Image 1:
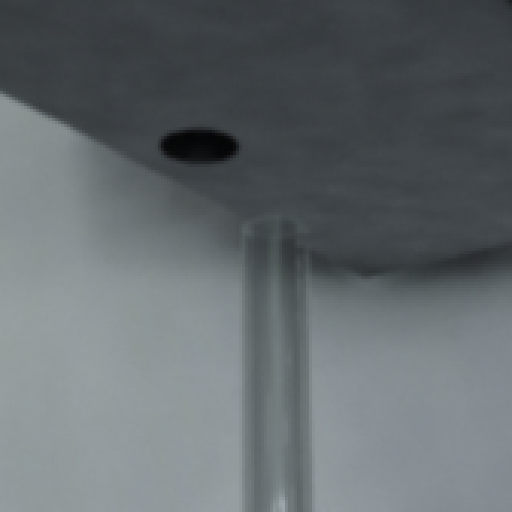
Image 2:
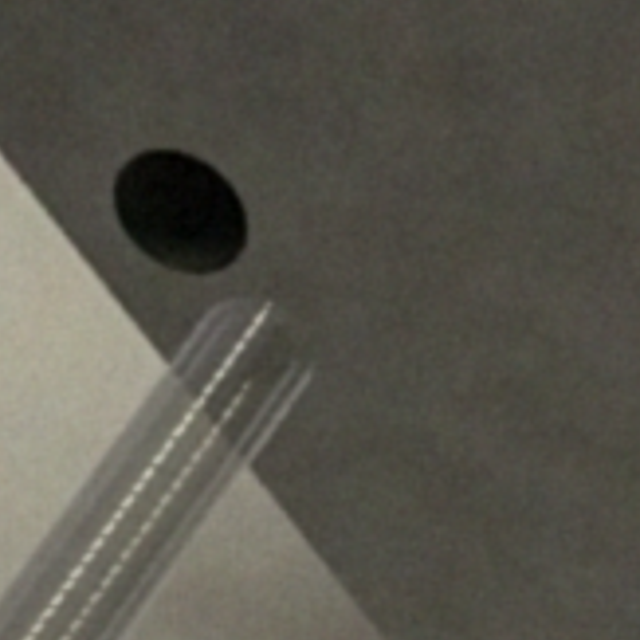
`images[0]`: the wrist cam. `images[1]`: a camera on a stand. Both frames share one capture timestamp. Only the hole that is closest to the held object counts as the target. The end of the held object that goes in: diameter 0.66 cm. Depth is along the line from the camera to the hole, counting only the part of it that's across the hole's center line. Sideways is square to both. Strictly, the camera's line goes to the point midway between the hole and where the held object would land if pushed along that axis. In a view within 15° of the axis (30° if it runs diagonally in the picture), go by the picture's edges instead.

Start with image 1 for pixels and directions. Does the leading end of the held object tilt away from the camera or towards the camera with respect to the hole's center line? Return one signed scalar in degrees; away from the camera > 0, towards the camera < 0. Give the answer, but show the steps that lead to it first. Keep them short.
If it were straight, the held object would be seen about 68° from end-on
It's seen about 69° from end-on
Its tail end leans 69 - 68 = 1° away from the camera, so its leading end points towards the camera
So: -1
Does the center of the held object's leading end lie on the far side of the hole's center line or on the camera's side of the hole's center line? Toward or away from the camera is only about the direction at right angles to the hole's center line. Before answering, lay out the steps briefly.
Image 1: leading end at (274, 227), hole at (199, 146)
Image 2: leading end at (256, 348), hole at (180, 212)
Let g be the gap along the axis, d the offset away from image 1's camera, and s the offset to the right in image 1
s ≈ 7.8 mm
In image 1 it looks 8.1 mm out along the axis: 0.91 g + 0.42 d - 0.01 s = 8.1
In image 2 it looks 7.9 mm across the axis (right is positive): 0.57 d + 0.82 s = 7.9
Solving: g = 7.8 mm, d = 2.6 mm
So: Far side
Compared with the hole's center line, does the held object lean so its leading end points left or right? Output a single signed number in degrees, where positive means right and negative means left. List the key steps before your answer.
Leading end at (274, 227)
20 mm back along its center line: (276, 419)
If it were straight, that would be at (274, 419)
The difference has a component of 2.7 px right
At about 10.36 px/mm, that's 2.7 / 10.36 = 0.3 mm
Its tail end leans asin(0.3 / 20) = 1° that way, so its leading end points left
So: -1
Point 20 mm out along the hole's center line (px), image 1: (194, 333)
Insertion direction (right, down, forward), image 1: [-0.05, -0.90, 0.43]
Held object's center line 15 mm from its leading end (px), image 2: (149, 496)
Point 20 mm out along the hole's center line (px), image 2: (31, 401)
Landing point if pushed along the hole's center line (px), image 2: (312, 274)
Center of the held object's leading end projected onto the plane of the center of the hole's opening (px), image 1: (274, 157)
